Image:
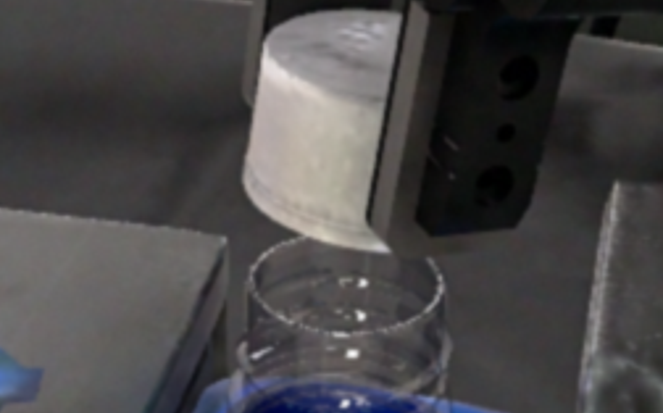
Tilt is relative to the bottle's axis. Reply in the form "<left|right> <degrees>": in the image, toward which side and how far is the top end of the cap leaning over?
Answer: right 6
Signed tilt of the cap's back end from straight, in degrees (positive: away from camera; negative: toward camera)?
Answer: +2°
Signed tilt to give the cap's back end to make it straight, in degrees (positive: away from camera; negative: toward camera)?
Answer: -2°
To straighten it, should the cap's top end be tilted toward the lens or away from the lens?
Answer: Toward the lens, 2 degrees.
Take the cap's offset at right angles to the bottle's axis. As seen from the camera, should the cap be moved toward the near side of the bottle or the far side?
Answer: near
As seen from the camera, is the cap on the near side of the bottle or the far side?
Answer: far
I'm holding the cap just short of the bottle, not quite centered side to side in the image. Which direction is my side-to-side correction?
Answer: Leftward.
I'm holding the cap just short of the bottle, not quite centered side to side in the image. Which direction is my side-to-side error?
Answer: Rightward.
